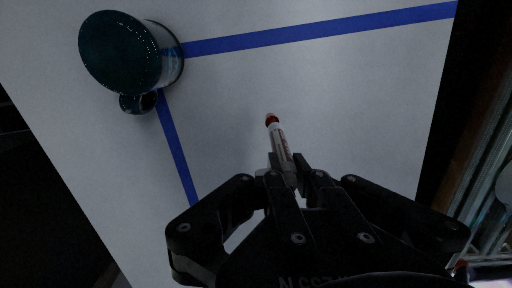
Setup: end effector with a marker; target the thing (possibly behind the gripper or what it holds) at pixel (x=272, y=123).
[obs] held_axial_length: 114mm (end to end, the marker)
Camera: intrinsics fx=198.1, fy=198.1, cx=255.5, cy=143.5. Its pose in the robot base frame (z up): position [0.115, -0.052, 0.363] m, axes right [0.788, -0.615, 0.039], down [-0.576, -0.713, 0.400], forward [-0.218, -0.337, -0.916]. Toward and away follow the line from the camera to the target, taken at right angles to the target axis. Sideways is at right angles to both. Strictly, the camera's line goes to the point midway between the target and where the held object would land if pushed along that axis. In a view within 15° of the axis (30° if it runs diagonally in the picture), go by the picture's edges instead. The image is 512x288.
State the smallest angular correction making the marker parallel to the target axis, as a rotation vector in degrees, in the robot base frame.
[-4, 4, 0]
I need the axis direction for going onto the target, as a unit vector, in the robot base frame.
[0.00, 0.00, -1.00]
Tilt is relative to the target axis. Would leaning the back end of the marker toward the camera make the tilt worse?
No
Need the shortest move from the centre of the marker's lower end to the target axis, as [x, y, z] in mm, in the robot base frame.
[-0.4, 0.0, 0.0]
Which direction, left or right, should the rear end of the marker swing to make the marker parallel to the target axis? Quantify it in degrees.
right, 3 degrees
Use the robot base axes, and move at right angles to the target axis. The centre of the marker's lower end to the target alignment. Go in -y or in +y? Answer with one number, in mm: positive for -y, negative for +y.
0.0
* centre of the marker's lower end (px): x=275, y=128
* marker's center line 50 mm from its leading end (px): x=280, y=150
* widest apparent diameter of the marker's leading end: 15 px
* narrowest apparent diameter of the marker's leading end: 13 px
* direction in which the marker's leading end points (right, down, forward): [-0.03, -0.49, 0.87]
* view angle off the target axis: 19 degrees
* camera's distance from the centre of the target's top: 25.7 cm
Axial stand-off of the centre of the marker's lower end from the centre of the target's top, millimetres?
Unclear at this size: roughly 9 to 35 mm. A closer look would settle it.
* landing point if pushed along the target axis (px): x=273, y=123
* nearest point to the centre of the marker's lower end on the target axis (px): x=274, y=129
